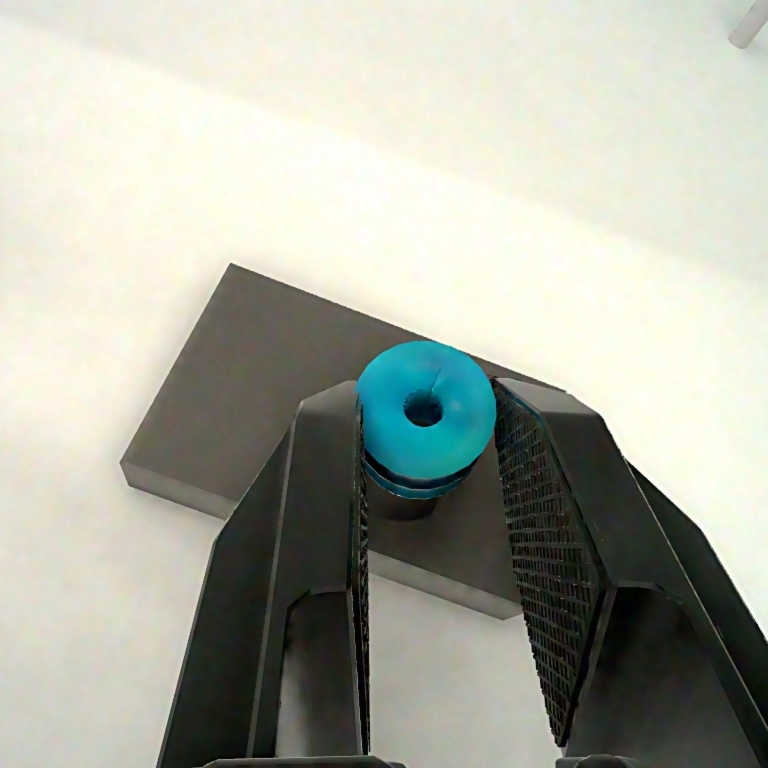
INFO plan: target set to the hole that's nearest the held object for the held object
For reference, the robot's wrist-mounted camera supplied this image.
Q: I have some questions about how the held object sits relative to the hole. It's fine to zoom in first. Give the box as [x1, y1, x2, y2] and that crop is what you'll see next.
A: [270, 350, 490, 570]
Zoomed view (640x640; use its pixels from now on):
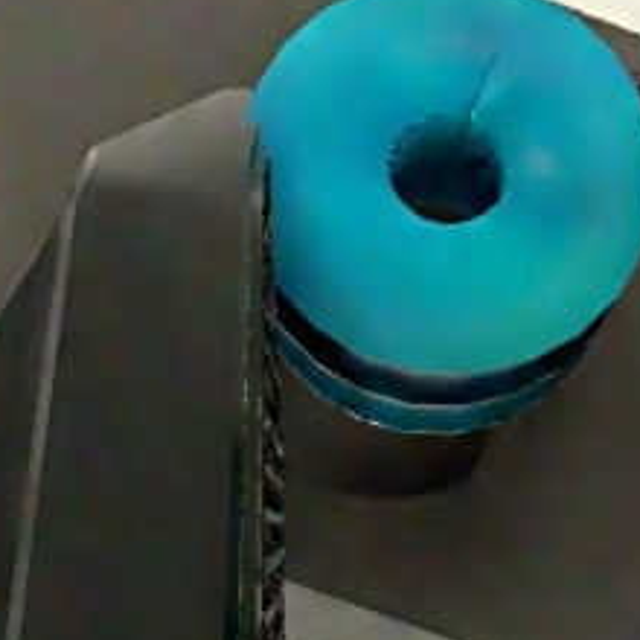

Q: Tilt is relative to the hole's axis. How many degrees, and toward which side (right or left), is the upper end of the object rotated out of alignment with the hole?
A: 12° to the left

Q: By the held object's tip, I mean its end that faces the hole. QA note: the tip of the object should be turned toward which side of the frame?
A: Left

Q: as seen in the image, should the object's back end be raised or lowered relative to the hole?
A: it should be raised.

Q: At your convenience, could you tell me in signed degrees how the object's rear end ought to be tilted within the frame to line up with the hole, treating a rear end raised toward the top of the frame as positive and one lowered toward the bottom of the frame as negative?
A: +7°

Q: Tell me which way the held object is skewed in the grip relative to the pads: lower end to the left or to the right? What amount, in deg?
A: Right, 1°

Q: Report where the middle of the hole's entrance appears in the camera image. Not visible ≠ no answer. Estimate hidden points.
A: (377, 331)

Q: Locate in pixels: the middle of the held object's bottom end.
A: (430, 254)

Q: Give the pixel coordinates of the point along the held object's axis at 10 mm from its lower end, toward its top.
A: (441, 203)

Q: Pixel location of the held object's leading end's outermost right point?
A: (611, 259)

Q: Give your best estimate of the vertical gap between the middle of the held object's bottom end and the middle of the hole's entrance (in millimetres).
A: 12.8 mm

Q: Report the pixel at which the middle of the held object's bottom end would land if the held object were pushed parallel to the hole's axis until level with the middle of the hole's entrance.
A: (377, 331)
